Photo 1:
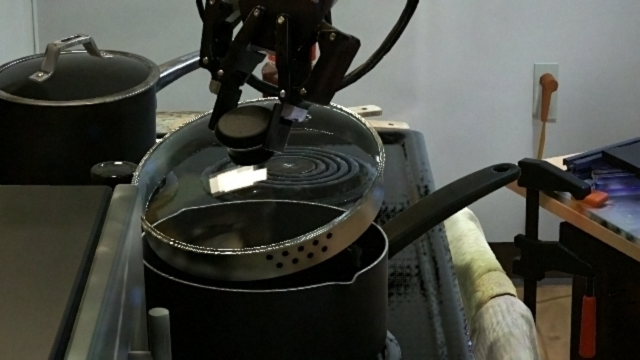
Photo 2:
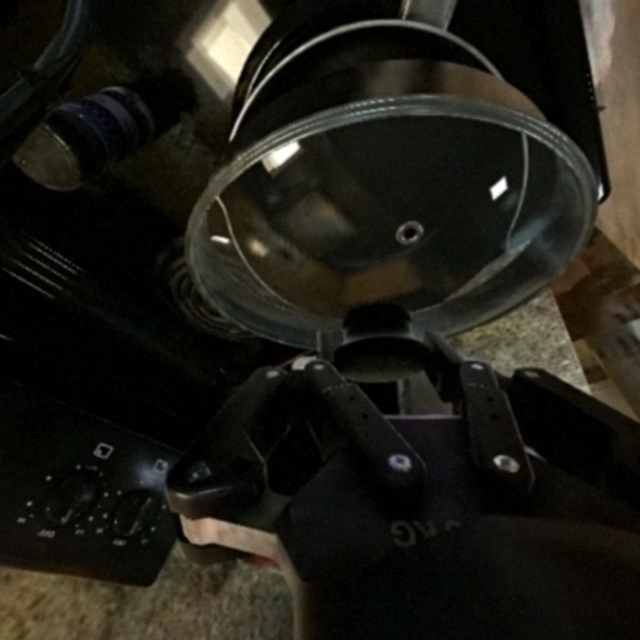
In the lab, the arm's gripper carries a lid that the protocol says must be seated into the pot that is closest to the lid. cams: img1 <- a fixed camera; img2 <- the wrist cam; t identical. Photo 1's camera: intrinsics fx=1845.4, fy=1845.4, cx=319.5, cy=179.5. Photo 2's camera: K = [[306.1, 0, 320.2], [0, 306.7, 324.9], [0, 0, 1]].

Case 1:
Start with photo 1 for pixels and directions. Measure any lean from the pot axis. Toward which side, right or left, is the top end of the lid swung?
left

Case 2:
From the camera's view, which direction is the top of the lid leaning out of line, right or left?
Left

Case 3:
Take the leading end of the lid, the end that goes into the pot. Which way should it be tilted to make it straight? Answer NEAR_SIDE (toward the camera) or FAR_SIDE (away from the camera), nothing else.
NEAR_SIDE

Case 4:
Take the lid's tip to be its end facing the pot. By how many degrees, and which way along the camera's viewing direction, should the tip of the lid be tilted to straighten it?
17° toward the camera
